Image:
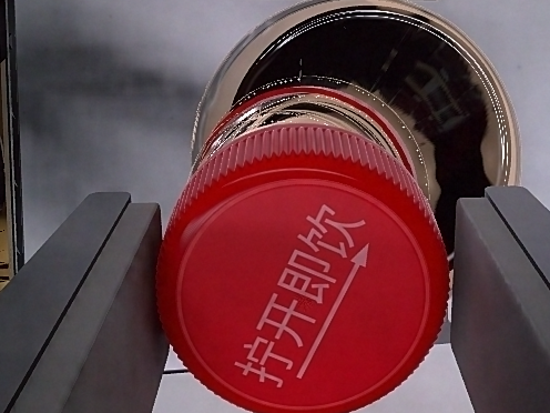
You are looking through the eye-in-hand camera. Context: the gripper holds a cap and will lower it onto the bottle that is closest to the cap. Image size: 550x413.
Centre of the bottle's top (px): (282, 216)
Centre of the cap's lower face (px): (302, 249)
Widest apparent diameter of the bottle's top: 213 px
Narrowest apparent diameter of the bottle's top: 204 px
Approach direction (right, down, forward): [0.17, -0.12, 0.98]
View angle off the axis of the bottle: 16 degrees
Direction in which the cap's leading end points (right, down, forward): [-0.04, -0.30, 0.95]
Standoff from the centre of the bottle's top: 4 mm
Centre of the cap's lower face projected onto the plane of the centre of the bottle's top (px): (309, 241)
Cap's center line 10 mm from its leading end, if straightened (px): (282, 271)

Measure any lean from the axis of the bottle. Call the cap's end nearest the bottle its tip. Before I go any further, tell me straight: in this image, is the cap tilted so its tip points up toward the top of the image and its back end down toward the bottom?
Yes

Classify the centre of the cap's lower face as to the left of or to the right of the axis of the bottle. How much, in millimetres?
3 mm right

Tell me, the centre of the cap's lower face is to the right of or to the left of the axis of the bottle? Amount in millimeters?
3 mm right

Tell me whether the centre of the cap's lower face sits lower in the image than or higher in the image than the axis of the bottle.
Lower

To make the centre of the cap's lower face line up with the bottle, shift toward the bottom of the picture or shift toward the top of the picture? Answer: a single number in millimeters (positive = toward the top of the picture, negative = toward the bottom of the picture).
+3

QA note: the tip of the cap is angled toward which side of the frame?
Left

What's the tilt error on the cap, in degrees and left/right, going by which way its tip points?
12° left
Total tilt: 16 degrees
